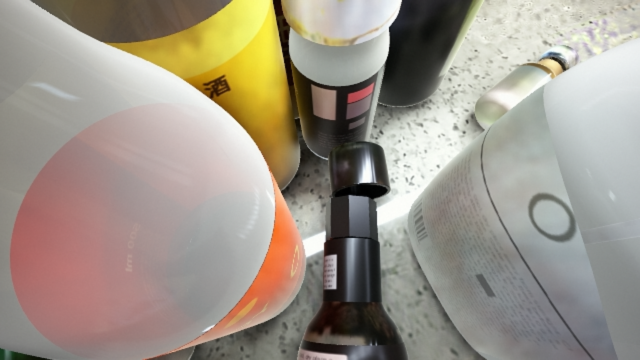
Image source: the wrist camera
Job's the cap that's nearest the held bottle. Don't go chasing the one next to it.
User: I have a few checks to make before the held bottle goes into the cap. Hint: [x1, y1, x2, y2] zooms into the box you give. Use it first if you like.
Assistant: [220, 100, 480, 360]
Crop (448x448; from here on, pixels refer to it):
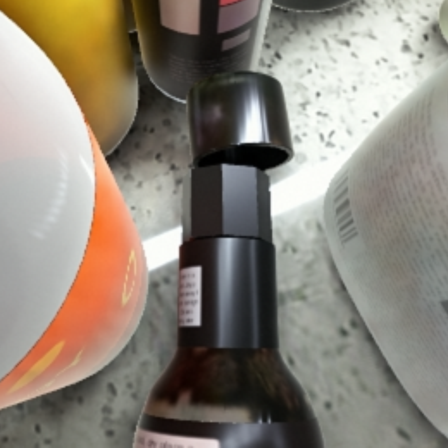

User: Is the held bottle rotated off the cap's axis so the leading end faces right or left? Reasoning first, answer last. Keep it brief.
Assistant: Leading end at (225, 177)
50 mm back along its center line: (228, 341)
If it were straight, that would be at (242, 340)
The difference has a component of 14.0 px left
At about 3.41 px/mm, that's 14.0 / 3.41 = 4.1 mm
Its back end leans asin(4.1 / 50) = 5° that way, so its leading end points right
So: right
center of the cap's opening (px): (242, 160)
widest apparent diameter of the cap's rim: 92 px
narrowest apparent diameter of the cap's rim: 26 px
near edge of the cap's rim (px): (241, 146)
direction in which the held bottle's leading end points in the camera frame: [0.02, -0.93, 0.35]
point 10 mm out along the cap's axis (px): (246, 190)
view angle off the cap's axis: 73°
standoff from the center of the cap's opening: 4.7 mm
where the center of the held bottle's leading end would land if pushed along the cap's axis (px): (223, 163)
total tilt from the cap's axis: 5°
